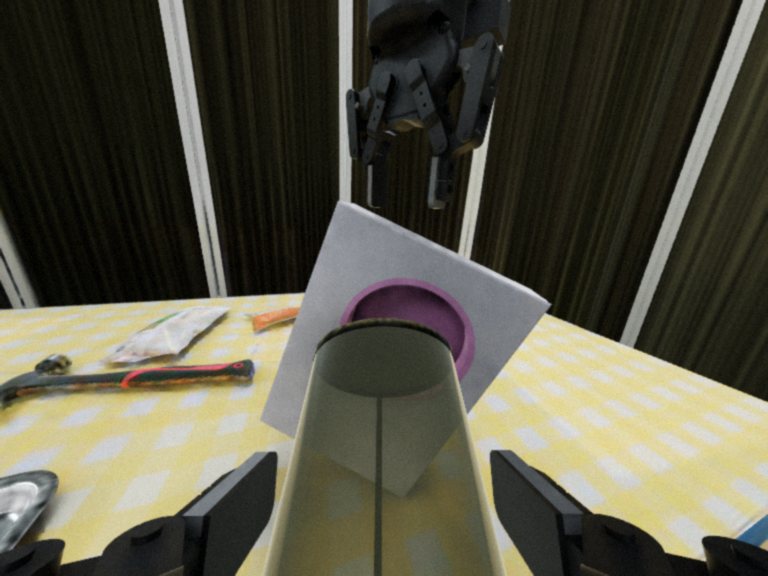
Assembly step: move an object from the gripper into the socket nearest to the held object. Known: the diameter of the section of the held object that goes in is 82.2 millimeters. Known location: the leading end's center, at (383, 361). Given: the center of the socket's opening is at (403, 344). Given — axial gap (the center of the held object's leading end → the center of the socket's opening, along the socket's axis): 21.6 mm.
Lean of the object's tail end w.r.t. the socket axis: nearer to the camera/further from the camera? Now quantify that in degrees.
25° further

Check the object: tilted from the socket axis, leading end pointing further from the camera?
No

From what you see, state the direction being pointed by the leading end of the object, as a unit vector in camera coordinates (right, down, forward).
[0.00, -0.68, 0.73]

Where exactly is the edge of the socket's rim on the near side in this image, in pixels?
(419, 287)

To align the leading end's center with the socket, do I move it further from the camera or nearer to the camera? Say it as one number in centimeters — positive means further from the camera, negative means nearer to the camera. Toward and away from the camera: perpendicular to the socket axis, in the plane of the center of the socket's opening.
-0.3

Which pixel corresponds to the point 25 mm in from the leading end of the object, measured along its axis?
(383, 403)

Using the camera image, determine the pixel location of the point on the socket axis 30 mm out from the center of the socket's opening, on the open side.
(397, 370)

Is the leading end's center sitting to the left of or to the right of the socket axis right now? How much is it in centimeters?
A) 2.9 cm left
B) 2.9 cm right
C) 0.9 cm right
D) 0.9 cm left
D

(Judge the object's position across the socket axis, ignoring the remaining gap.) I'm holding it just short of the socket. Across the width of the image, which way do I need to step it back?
To the right.

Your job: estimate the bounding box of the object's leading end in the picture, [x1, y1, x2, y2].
[314, 317, 452, 391]

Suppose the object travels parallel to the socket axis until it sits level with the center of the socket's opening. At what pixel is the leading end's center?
(389, 343)

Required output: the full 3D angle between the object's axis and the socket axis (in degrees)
29
